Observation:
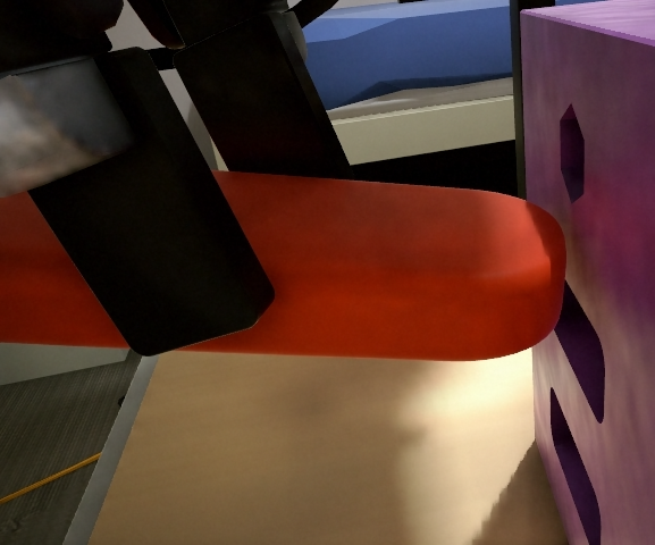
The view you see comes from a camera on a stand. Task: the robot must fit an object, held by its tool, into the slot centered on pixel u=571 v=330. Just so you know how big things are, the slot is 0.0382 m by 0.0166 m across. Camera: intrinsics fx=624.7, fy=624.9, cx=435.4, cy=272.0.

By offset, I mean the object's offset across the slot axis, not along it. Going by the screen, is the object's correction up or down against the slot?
The correction is down on the screen.

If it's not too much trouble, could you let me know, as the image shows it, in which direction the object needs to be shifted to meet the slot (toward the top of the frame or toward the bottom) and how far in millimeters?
Toward the bottom of the frame, 10.2 mm

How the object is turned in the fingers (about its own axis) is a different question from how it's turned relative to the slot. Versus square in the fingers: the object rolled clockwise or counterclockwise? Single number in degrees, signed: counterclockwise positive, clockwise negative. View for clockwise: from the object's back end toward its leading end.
-3

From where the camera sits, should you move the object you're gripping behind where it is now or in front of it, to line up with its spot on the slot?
Behind

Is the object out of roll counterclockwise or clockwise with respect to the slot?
Clockwise

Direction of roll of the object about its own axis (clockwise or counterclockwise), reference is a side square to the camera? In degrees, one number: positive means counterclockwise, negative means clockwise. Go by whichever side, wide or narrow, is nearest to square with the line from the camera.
-29

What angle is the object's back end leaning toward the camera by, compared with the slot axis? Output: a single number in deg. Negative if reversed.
-6

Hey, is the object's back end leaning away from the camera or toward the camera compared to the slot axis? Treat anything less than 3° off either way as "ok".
Away

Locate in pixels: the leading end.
(564, 272)

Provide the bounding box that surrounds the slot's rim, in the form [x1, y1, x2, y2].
[547, 255, 604, 423]

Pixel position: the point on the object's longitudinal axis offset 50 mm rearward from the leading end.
(275, 255)

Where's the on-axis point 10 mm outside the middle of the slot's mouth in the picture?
(517, 336)

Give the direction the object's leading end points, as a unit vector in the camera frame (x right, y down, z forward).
[0.99, 0.06, -0.10]

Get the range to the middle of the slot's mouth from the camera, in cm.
11.7 cm

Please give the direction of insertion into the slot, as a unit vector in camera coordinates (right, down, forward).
[0.99, -0.12, 0.02]

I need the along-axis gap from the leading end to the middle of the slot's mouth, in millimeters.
2.3 mm

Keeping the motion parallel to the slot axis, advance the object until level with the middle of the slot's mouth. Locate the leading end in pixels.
(577, 270)
